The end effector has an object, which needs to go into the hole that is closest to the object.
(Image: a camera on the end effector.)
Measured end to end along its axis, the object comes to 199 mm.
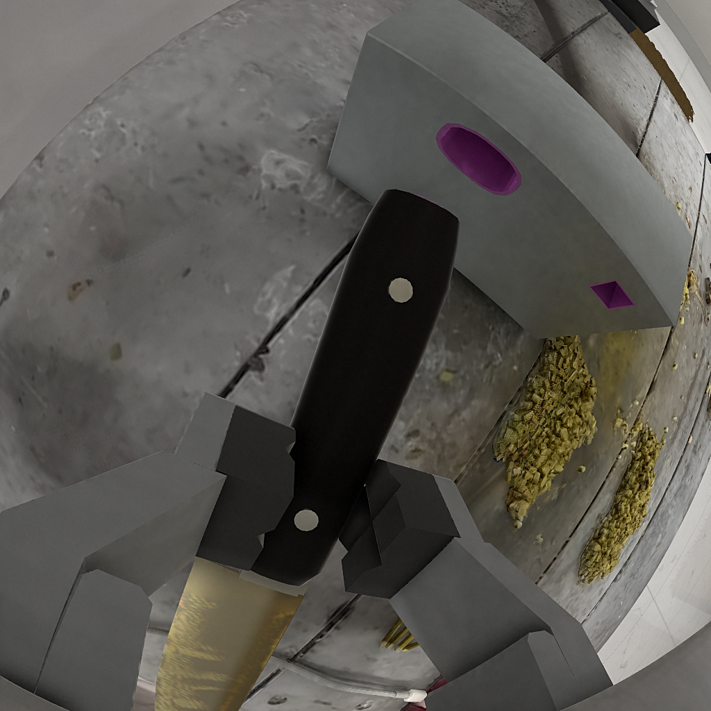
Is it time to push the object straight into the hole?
Not yet. Tilt the object's tail end 12° left and 3° to the near side, pivoting on its leading end. Move the object 3.1 mm right and 2.9 mm to the far side. Then guide it straight in.
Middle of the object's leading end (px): [426, 205]
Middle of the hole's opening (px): [478, 160]
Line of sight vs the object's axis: 60°
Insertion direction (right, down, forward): [0.56, -0.82, 0.13]
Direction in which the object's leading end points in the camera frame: [0.39, -0.92, 0.07]
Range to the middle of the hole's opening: 8.7 cm
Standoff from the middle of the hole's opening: 20.6 mm
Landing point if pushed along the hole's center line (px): [471, 144]
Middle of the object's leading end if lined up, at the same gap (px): [434, 221]
